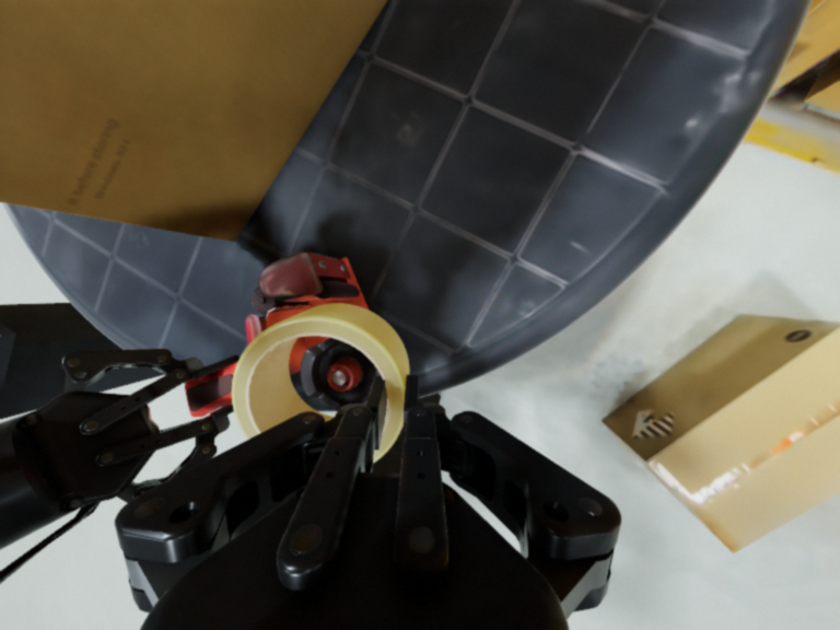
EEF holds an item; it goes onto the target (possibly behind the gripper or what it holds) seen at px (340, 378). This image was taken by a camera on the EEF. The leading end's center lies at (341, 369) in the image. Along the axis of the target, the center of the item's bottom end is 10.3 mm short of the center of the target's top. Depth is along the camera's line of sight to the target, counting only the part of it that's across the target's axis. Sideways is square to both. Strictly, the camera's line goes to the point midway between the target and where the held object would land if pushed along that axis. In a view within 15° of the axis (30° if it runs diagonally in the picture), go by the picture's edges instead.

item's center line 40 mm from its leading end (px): (324, 395)
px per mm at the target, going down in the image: 1.3
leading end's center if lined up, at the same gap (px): (333, 382)
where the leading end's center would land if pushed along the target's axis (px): (348, 366)
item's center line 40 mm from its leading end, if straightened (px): (310, 388)
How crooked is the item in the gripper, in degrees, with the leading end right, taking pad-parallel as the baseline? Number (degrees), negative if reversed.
0
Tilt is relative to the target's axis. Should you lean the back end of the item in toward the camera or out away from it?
away
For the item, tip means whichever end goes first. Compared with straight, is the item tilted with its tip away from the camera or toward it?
It's tilted with its tip away from the camera.
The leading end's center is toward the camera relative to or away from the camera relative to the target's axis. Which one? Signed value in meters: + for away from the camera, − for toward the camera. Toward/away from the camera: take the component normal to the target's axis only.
-0.0110
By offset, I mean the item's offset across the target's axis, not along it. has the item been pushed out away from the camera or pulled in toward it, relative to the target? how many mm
pulled in toward the camera, 11.0 mm
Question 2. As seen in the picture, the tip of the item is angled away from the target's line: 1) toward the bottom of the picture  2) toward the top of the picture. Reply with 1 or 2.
2
